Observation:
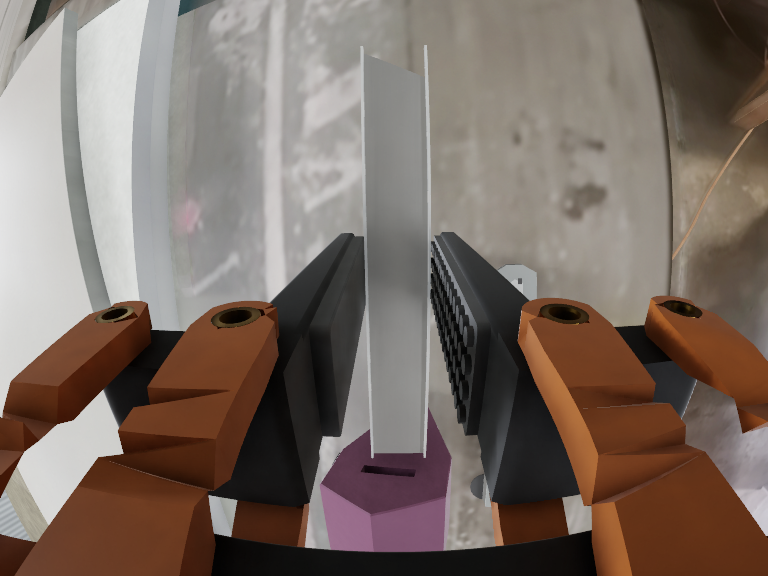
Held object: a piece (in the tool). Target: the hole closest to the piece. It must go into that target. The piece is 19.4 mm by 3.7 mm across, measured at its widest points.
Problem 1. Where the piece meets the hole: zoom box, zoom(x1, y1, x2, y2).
zoom(240, 246, 570, 576)
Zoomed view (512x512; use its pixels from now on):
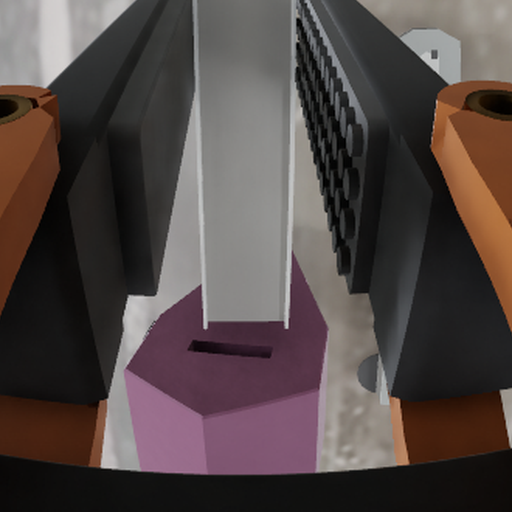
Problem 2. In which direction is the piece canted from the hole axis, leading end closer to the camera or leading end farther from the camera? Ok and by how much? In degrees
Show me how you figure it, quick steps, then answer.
If it were straight, the piece would be seen about 58° from end-on
It's seen about 52° from end-on
Its back end leans 58 - 52 = 6° closer to the camera, so its leading end points farther from the camera
=> 6° farther
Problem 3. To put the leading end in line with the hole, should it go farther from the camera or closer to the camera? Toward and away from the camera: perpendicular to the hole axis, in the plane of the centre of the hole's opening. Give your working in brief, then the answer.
Leading end at (246, 324), hole at (230, 349)
Gap along the axis ≈ 10.1 mm
Pushed straight in, it lands at (247, 358)
Its miss has a component of 10.0 px closer to the camera
Scale that way ≈ 2.29 px/mm
Offset = 10.0 / 2.29 = 4.4 mm
=> Farther
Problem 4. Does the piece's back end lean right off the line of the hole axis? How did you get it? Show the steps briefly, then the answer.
Leading end at (246, 324)
50 mm back along its center line: (245, 123)
If it were straight, that would be at (237, 116)
The difference has a component of 7.5 px right
At about 4.94 px/mm, that's 7.5 / 4.94 = 1.5 mm
Its back end leans asin(1.5 / 50) = 2° that way, so its leading end points left
=> Yes
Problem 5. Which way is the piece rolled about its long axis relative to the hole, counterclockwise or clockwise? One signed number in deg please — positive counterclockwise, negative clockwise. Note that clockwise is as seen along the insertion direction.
12
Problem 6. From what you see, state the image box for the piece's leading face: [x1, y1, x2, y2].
[203, 318, 288, 329]
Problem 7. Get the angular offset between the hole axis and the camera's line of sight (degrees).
55
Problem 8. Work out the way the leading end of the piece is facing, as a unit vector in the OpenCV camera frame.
[0.02, 0.97, 0.23]
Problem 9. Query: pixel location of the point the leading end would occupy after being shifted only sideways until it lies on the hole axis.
(228, 315)
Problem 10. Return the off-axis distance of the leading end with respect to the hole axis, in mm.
5.9
